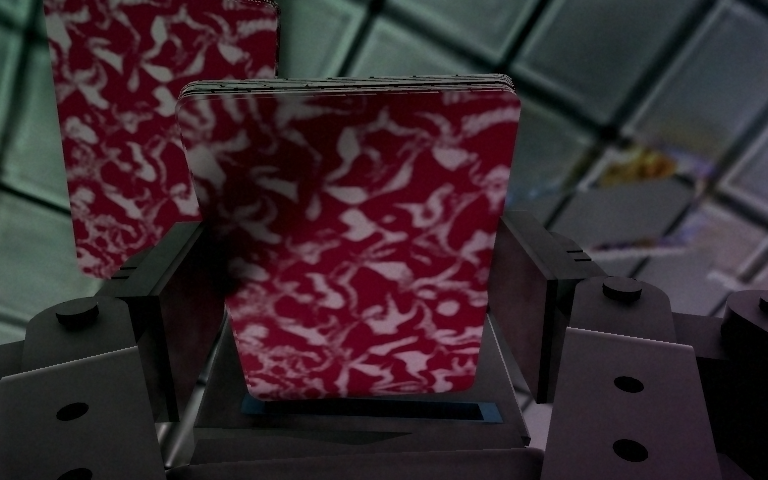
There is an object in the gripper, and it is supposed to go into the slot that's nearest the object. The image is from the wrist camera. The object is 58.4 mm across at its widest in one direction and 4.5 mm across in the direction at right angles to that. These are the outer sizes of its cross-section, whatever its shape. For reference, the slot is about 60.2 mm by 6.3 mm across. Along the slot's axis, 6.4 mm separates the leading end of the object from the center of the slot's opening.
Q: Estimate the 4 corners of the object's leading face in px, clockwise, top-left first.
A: (258, 387), (465, 377), (468, 391), (256, 402)
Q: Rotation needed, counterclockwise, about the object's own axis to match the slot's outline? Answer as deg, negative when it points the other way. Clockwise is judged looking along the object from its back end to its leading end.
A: -1
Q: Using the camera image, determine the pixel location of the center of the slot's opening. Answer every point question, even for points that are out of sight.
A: (373, 407)
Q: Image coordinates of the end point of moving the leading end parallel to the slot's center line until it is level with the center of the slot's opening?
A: (359, 407)
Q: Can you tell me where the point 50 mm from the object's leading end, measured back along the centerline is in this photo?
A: (356, 253)
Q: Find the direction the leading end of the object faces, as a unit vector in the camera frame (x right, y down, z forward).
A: [0.00, 0.74, 0.67]
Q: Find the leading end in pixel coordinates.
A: (361, 389)
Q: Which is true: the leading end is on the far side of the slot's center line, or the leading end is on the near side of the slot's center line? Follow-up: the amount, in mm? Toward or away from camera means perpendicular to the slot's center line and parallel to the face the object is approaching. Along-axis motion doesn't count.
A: Near side, 0.3 mm
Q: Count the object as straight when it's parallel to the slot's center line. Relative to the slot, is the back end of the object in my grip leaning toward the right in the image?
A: No
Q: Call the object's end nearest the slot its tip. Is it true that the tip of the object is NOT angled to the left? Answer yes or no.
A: yes
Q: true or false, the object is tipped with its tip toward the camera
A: false
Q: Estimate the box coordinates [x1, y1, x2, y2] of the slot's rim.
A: [261, 396, 484, 420]
